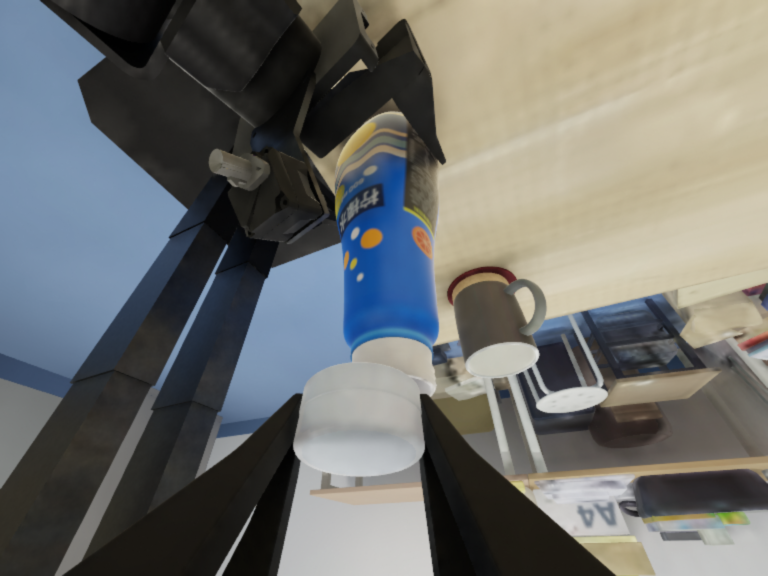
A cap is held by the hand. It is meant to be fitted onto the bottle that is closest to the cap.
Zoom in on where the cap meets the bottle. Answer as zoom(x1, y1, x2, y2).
zoom(240, 230, 540, 530)
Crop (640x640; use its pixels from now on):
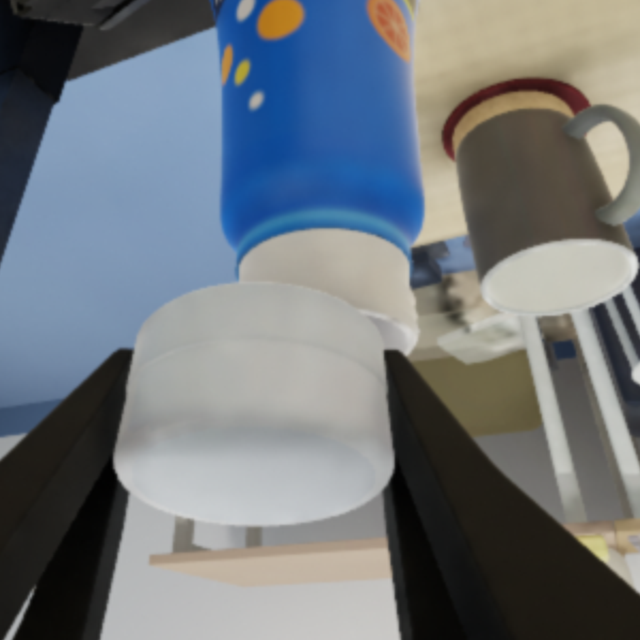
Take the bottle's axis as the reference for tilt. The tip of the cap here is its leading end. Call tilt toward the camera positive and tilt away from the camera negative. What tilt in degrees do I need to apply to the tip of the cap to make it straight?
+8°
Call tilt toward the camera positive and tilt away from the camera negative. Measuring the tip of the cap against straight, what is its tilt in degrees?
-8°
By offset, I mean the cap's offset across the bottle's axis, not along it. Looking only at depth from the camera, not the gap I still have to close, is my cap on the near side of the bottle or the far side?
It's on the near side.
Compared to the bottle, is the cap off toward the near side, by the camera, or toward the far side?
Toward the near side, 13 mm.
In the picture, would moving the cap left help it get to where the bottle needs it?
No
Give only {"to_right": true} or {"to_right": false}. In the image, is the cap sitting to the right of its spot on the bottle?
{"to_right": false}
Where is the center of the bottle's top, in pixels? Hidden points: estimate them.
(326, 346)
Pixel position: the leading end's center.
(260, 352)
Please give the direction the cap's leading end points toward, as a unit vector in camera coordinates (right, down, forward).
[-0.01, -0.65, 0.76]
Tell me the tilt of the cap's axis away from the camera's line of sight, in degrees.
60 degrees
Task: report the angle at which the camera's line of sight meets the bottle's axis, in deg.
68 degrees
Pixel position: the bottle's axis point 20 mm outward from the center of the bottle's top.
(330, 462)
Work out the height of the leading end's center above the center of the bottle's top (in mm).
6 mm
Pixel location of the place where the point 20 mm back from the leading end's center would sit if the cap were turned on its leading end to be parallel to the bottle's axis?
(256, 486)
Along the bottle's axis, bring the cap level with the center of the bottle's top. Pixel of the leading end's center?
(262, 318)
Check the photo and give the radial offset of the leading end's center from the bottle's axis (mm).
17 mm
